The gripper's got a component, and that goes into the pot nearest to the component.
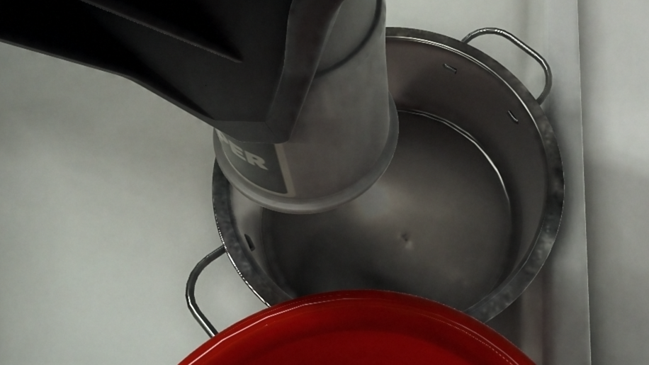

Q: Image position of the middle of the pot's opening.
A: (390, 165)

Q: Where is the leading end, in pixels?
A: (307, 130)

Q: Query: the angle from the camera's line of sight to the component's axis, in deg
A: 29 degrees

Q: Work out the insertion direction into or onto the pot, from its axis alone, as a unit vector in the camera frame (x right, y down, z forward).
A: [-0.05, 0.50, 0.86]

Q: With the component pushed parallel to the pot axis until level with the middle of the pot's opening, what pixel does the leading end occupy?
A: (315, 163)

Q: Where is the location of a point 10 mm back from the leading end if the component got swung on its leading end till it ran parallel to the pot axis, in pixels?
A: (303, 110)

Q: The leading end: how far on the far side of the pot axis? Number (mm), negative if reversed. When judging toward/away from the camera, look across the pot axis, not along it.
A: 3.3

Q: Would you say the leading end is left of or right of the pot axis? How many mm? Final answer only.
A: Left, 21.0 mm

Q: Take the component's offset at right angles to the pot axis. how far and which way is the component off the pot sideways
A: 21.0 mm left
